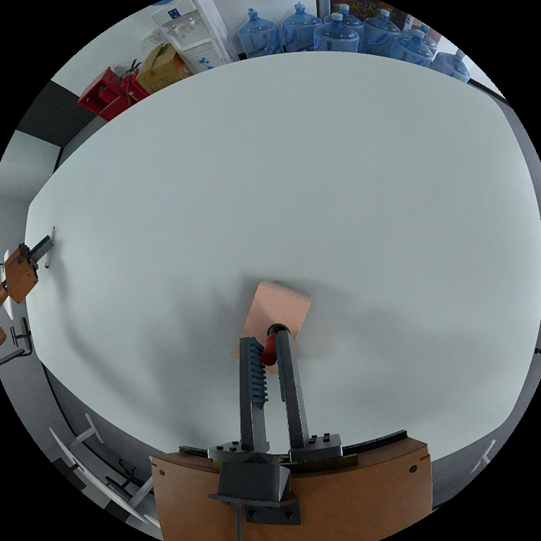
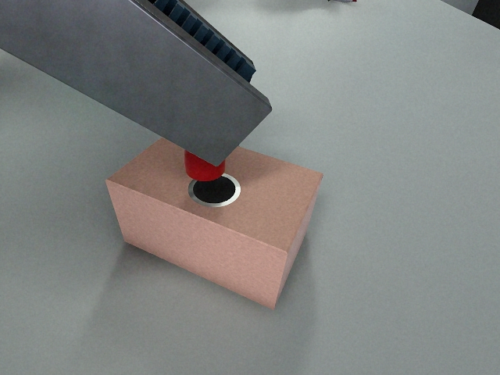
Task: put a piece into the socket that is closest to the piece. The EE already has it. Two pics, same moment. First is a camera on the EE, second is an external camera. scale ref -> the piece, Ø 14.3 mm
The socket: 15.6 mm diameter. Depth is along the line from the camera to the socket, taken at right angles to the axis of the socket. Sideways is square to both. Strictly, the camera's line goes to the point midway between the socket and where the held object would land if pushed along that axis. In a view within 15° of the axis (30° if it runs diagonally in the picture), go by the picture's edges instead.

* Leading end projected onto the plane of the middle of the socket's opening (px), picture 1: (277, 338)
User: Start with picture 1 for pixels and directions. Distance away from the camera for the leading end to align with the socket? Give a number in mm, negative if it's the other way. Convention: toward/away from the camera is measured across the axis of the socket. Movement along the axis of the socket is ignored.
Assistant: -3.6
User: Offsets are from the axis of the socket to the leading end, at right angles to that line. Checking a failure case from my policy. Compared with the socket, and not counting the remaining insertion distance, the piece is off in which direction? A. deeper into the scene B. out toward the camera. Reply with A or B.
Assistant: A
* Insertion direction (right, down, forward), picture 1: [0.18, -0.02, 0.98]
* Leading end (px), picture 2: (205, 168)
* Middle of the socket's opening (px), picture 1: (278, 334)
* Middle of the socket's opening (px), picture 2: (214, 188)
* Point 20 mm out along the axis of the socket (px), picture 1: (274, 343)
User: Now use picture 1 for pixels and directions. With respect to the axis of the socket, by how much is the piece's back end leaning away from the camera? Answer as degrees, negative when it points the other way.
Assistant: 0
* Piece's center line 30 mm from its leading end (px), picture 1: (269, 358)
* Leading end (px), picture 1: (275, 341)
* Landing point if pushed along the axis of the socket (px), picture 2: (206, 185)
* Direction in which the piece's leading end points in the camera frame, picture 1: [0.16, -0.03, 0.99]
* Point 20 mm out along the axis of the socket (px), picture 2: (213, 142)
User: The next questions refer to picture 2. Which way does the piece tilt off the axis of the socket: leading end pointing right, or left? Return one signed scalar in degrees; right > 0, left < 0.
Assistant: 1
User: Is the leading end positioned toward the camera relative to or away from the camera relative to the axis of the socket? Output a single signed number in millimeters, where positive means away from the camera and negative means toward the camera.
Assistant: 1.9
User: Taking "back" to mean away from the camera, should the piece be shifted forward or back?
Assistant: forward
